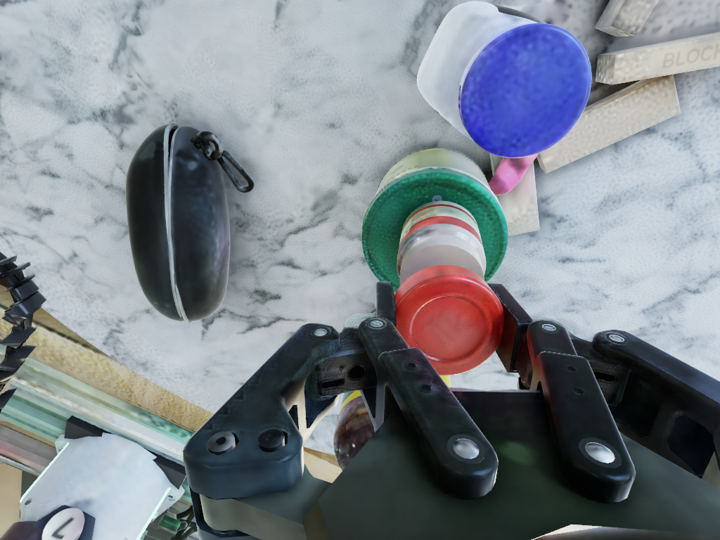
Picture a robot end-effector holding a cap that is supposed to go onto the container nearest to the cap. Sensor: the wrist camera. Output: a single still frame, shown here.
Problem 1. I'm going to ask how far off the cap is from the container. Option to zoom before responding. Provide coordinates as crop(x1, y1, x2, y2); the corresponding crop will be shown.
crop(340, 170, 540, 370)
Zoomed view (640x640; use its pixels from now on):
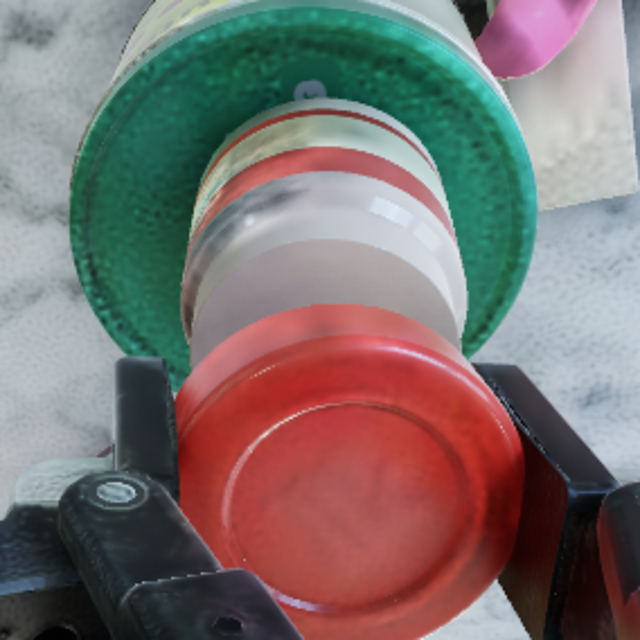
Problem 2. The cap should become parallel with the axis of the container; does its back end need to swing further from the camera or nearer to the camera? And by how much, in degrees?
Further, 9°
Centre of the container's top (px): (322, 357)
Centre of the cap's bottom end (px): (326, 459)
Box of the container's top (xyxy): [188, 238, 460, 463]
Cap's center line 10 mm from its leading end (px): (340, 497)
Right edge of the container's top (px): (462, 353)
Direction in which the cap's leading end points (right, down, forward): [0.03, -0.35, 0.93]
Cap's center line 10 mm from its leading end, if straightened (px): (328, 507)
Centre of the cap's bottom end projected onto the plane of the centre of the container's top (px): (322, 356)
